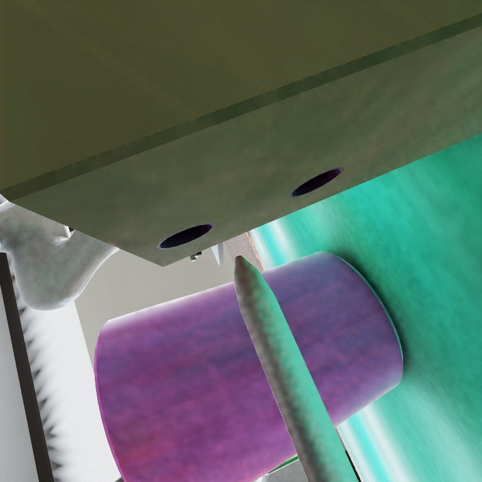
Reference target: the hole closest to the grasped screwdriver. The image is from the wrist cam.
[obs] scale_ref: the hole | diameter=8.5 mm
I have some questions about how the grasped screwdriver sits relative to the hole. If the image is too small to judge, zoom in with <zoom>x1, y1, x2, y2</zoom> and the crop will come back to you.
<zoom>100, 150, 400, 450</zoom>
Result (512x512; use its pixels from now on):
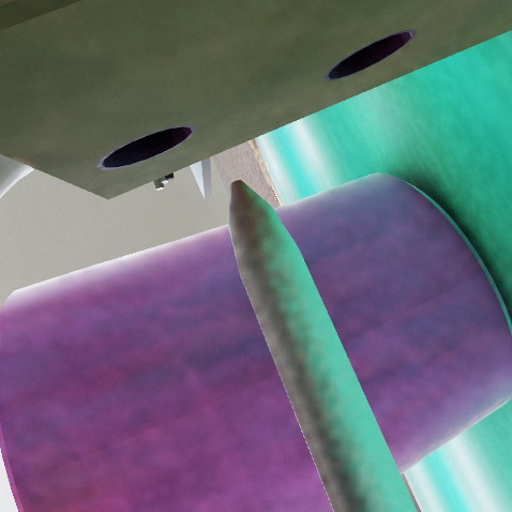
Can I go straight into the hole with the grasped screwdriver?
No. Tilt the grasped screwdriver's back end 13 degrees away from the camera, pivoting on its leading end. Move the grasped screwdriver 6.2 mm left and 2.4 mm toward the camera. Then slide it straight in.
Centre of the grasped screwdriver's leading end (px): (235, 182)
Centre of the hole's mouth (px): (148, 148)
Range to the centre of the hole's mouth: 4.7 cm
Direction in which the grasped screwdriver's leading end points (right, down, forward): [-0.37, -0.86, 0.36]
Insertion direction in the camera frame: [-0.40, -0.91, 0.14]
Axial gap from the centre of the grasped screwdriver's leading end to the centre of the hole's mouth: 5.9 mm
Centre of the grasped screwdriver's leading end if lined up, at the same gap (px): (172, 207)
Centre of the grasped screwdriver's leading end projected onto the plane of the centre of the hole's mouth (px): (211, 127)
